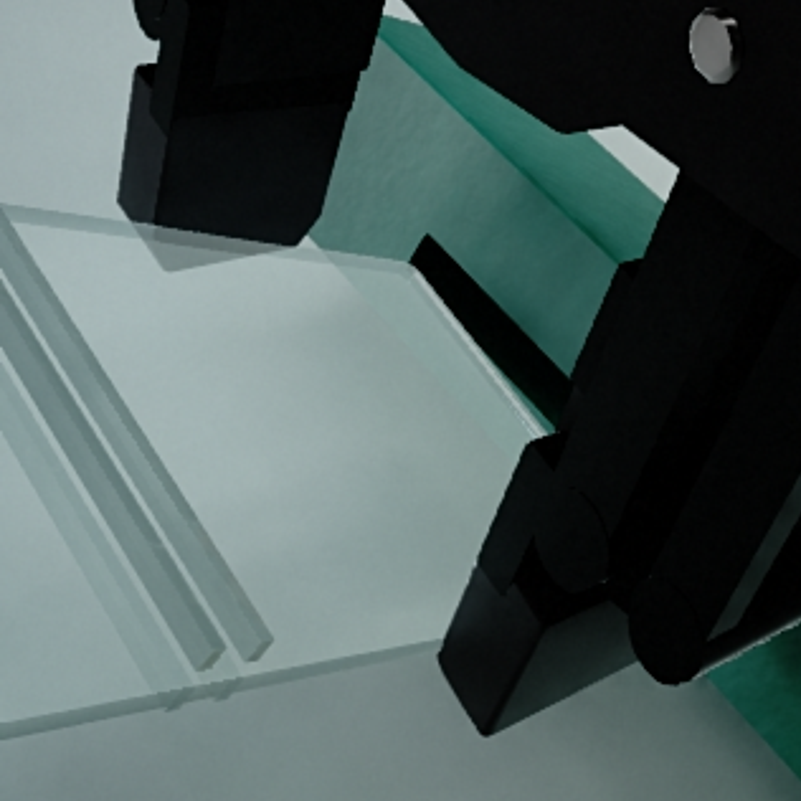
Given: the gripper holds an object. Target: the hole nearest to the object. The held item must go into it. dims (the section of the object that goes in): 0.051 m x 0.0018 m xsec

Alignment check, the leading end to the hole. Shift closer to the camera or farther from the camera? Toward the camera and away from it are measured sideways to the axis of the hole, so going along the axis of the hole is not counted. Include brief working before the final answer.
Leading end at (531, 423), hole at (553, 393)
Gap along the axis ≈ 4.6 mm
Pushed straight in, it lands at (559, 422)
Its miss has a component of 5.5 px closer to the camera
Scale that way ≈ 6.99 px/mm
Offset = 5.5 / 6.99 = 0.8 mm
Answer: farther
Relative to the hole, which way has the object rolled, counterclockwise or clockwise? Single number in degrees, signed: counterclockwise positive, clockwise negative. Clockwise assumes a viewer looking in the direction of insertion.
-5
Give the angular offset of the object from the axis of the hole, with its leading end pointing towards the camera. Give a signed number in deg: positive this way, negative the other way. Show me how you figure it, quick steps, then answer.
Leading end at (531, 423)
50 mm back along its center line: (128, 422)
If it were straight, that would be at (106, 446)
The difference has a component of 20.4 px closer to the camera
At about 8.07 px/mm, that's 20.4 / 8.07 = 2.5 mm
Its back end leans asin(2.5 / 50) = 3° that way, so its leading end points farther from the camera
Answer: -3
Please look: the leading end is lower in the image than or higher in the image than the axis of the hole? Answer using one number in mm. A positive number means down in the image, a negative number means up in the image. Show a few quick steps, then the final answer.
Leading end at (531, 423), hole at (553, 393)
Gap along the axis ≈ 4.6 mm
Pushed straight in, it lands at (559, 422)
Its miss has a component of 28.6 px down in the image
Scale that way ≈ 8.99 px/mm
Offset = 28.6 / 8.99 = 3.2 mm
Answer: 3.2
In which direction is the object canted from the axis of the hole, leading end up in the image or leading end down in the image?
down
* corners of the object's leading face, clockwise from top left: (413, 261), (676, 595), (665, 607), (404, 273)
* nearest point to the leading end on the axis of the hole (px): (525, 394)
